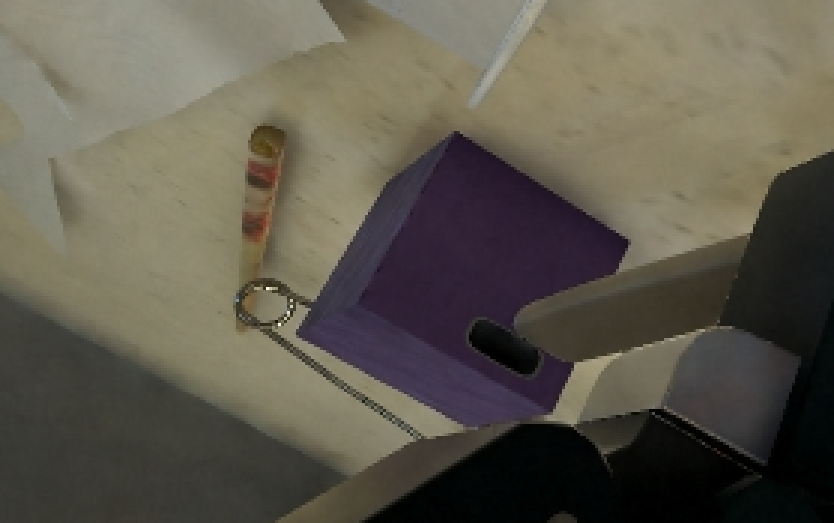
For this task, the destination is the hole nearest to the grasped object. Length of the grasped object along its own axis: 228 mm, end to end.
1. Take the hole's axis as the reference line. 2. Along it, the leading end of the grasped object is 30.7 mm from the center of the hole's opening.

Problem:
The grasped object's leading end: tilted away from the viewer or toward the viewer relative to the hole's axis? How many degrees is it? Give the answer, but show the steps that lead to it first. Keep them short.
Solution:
If it were straight, the grasped object would be seen about 25° from end-on
It's seen about 25° from end-on
Its tail end leans 25 - 25 = 0°
Final answer: 0°
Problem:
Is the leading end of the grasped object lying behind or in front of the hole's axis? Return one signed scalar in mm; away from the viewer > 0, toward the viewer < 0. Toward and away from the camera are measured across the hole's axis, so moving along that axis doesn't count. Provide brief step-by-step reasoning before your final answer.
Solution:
Leading end at x=543, y=336, hole at x=505, y=347
Gap along the axis ≈ 30.7 mm
Pushed straight in, it lands at x=479, y=355
Its miss has a component of 26.4 px toward the viewer
Scale that way ≈ 4.79 px/mm
Offset = 26.4 / 4.79 = 5.5 mm
Final answer: -5.5
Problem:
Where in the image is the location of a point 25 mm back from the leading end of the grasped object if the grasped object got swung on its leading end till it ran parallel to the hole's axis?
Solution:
x=606, y=317
